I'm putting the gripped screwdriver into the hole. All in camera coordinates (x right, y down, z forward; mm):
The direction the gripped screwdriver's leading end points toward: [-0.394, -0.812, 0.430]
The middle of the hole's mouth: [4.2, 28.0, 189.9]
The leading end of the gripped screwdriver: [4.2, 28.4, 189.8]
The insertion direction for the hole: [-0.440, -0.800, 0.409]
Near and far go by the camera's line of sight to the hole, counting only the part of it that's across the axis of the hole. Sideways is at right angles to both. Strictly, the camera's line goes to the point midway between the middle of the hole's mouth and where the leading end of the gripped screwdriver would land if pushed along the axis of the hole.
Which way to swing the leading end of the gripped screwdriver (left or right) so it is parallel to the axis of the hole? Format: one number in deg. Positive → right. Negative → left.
-2.7
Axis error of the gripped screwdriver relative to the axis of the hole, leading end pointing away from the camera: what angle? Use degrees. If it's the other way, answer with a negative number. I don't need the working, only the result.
1.2
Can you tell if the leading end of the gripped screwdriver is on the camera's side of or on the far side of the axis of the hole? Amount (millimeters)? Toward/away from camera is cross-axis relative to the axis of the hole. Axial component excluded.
0.0 mm
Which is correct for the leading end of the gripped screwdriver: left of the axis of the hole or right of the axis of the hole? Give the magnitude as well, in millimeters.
Left, 0.2 mm
